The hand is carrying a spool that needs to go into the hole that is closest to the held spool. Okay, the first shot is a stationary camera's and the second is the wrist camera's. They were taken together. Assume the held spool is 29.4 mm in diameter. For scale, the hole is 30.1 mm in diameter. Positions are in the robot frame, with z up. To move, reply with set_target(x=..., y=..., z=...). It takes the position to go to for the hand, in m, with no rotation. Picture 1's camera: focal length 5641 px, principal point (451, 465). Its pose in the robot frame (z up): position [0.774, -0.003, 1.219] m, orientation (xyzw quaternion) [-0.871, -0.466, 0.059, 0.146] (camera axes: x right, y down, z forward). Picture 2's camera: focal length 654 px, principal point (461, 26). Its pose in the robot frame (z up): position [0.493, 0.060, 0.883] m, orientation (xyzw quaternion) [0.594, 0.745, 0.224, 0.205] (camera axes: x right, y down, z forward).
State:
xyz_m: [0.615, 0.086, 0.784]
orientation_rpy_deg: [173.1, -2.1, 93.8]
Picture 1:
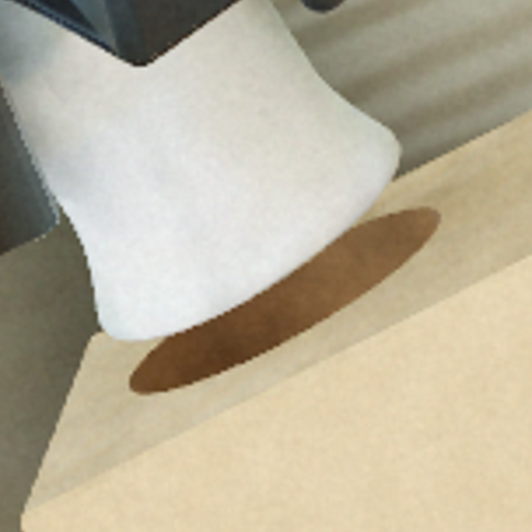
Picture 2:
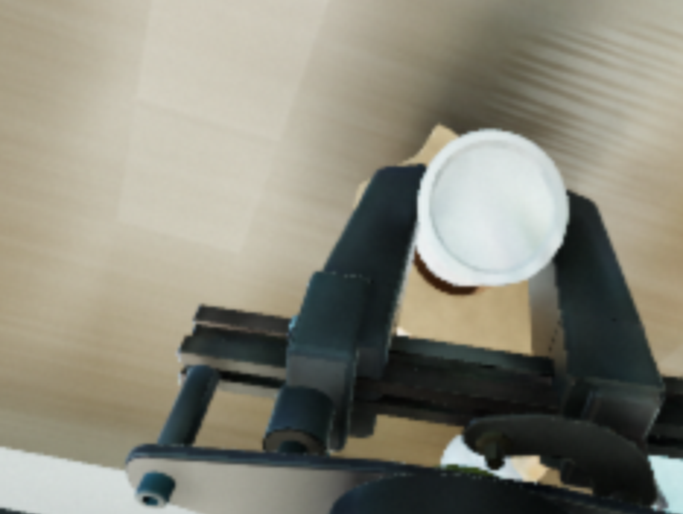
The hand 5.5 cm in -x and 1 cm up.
set_target(x=0.560, y=0.086, z=0.794)
